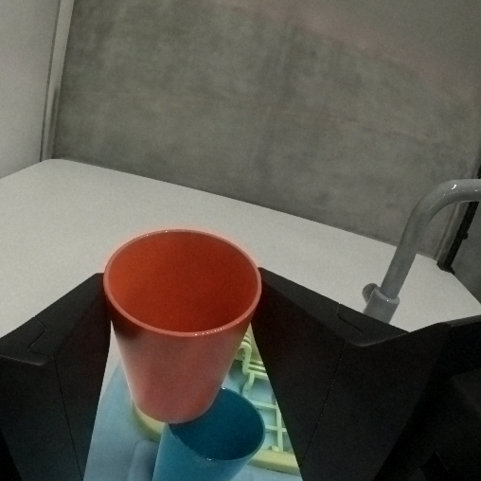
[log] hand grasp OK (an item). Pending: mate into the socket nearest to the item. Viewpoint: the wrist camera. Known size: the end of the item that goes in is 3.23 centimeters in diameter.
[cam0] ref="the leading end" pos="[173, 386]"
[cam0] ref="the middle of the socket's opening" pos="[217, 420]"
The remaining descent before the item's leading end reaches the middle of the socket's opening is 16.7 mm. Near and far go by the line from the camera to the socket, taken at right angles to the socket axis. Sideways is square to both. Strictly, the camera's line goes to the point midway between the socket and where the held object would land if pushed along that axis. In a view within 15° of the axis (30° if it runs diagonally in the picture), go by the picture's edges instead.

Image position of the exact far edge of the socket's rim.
[227, 389]

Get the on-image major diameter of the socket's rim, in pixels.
96

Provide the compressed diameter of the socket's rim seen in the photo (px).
69

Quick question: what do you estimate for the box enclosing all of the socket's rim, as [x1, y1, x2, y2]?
[170, 386, 263, 459]

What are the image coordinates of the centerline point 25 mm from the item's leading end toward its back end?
[177, 343]

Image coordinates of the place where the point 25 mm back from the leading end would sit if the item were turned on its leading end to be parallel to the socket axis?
[190, 332]

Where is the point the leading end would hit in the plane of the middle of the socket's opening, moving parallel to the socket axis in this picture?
[163, 415]

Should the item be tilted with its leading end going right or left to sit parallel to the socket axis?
left

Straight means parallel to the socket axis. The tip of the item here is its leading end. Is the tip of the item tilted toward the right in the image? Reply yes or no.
yes

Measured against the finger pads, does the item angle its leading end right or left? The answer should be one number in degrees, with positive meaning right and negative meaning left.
-1

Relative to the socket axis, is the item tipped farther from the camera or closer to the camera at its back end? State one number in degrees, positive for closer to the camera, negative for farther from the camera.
+15
